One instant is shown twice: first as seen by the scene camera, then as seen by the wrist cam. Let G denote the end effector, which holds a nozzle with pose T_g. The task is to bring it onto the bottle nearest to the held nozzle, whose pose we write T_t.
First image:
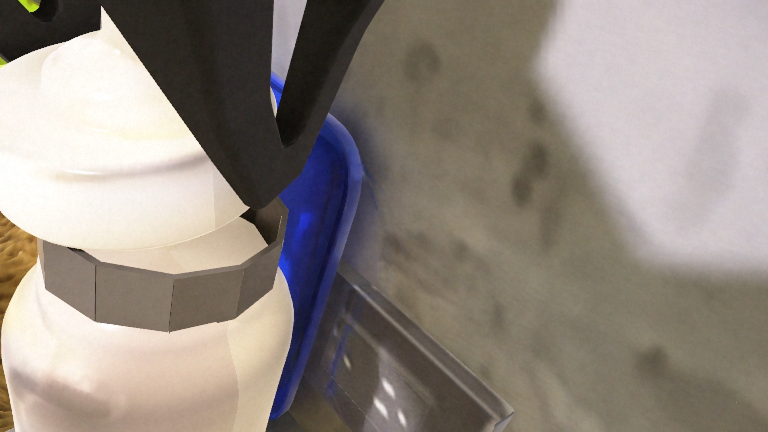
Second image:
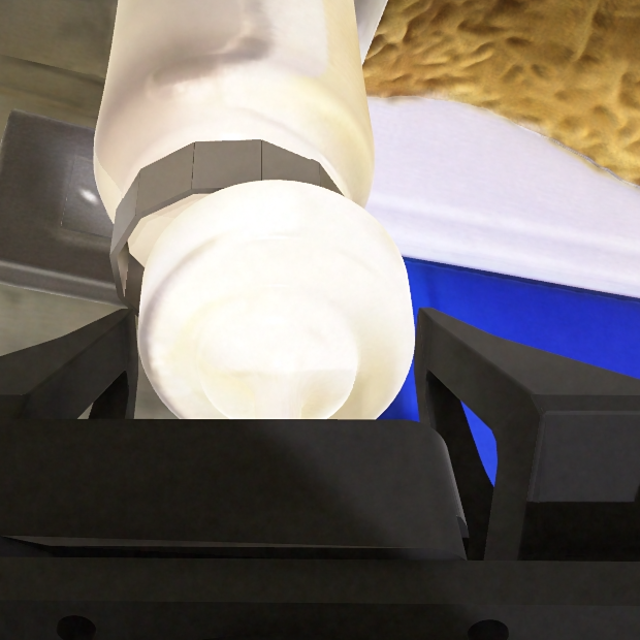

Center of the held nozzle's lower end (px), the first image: (146, 161)
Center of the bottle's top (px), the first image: (173, 201)
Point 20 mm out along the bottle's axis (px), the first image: (182, 116)
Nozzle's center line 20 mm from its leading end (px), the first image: (136, 76)
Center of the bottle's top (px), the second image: (232, 276)
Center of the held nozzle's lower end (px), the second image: (275, 298)
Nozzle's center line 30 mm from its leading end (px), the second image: (277, 403)
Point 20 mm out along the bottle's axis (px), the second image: (230, 354)
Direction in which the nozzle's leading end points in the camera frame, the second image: [0.03, -0.63, 0.77]
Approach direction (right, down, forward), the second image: [0.02, -0.76, 0.65]
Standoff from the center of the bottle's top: 5.5 mm
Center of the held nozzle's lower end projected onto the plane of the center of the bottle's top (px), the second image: (275, 277)
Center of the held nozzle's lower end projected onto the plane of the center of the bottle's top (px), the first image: (145, 183)
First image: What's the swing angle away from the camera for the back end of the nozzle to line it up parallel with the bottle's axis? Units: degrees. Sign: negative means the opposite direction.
8
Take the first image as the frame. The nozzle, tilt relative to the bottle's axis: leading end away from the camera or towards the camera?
Away
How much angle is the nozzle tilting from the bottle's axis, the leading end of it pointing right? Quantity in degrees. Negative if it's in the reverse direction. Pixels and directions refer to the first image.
7
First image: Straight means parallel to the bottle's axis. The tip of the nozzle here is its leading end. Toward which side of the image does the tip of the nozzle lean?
Right
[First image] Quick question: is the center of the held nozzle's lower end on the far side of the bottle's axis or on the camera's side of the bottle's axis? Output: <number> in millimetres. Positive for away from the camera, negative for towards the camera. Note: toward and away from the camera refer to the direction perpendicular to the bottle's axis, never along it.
6.4
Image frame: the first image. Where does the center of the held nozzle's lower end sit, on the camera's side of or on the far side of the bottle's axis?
Far side
